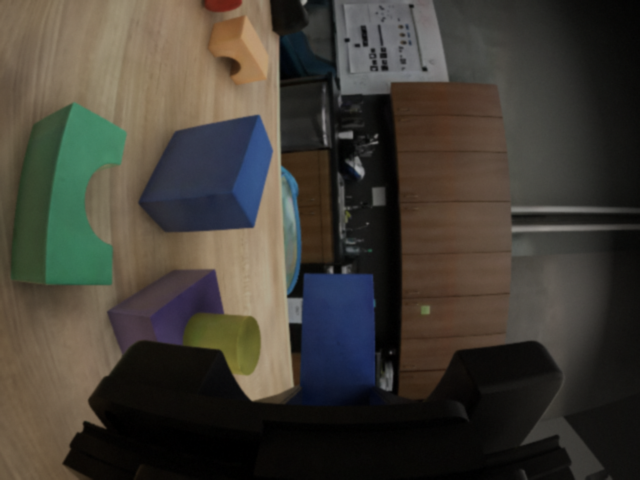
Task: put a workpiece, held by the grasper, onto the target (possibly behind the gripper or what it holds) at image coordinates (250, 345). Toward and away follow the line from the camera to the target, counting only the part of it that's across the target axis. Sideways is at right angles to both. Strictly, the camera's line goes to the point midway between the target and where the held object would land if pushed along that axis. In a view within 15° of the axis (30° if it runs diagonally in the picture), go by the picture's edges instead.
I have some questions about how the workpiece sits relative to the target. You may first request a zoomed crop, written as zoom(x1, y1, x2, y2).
zoom(240, 260, 440, 460)
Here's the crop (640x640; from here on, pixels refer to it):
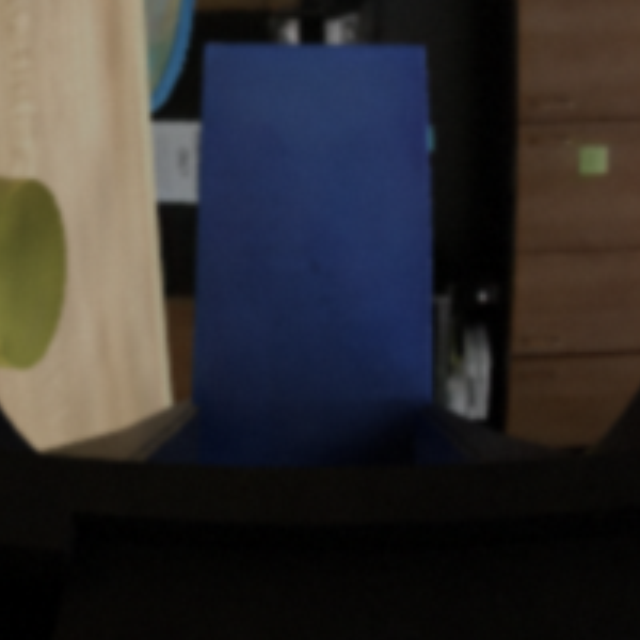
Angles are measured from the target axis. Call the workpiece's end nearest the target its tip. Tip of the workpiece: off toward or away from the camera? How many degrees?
Toward, 8°
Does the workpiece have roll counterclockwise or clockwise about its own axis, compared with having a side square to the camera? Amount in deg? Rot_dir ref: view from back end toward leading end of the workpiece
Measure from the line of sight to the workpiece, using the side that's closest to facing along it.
Clockwise, 3°
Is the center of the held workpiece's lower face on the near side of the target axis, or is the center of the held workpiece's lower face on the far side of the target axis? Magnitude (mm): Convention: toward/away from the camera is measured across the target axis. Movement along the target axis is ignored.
Far side, 5 mm
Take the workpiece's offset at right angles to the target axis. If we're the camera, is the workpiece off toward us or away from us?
away from us
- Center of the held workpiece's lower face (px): (215, 285)
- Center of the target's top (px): (32, 274)
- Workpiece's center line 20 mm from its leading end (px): (320, 287)
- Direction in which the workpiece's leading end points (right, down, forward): [-1.00, 0.00, 0.05]
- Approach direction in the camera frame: [-0.98, 0.03, 0.18]
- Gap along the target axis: 36 mm
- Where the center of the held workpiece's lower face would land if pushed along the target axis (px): (41, 274)
